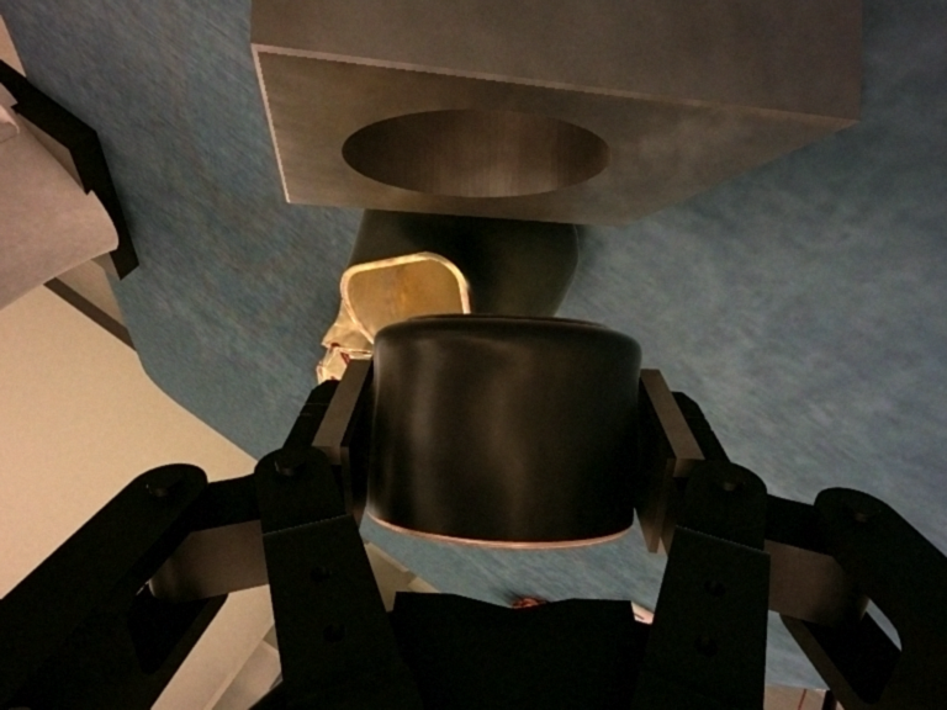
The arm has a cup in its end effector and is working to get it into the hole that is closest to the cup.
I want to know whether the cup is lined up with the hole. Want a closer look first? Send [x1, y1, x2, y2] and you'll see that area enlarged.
[280, 0, 850, 570]
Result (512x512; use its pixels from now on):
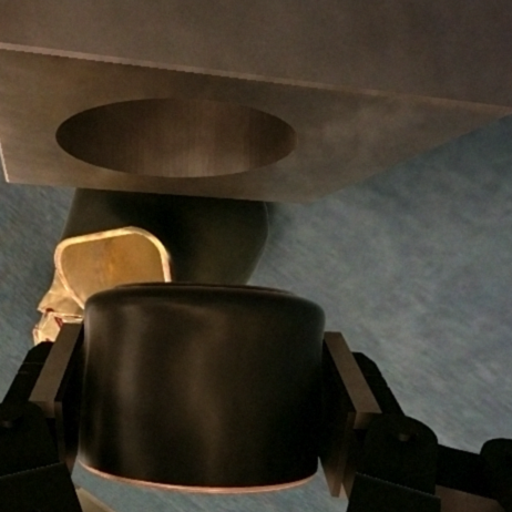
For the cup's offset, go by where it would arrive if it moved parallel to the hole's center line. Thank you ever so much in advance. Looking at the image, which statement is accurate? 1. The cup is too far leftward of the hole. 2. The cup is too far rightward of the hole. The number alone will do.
2
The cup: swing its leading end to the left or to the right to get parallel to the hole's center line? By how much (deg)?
2° left
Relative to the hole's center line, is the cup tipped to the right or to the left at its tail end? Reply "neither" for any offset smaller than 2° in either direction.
neither
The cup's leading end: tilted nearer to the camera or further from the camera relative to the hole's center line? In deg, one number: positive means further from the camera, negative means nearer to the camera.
+2
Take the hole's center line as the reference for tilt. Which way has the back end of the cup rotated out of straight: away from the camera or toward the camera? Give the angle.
Toward the camera, 2°
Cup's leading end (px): (204, 291)
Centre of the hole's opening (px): (176, 145)
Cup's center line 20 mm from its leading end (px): (200, 374)
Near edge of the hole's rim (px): (173, 98)
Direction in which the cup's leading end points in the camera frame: [0.04, -1.00, 0.04]
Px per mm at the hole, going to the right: 4.1
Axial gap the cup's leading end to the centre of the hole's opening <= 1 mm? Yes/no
No
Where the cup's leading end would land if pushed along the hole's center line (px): (206, 145)
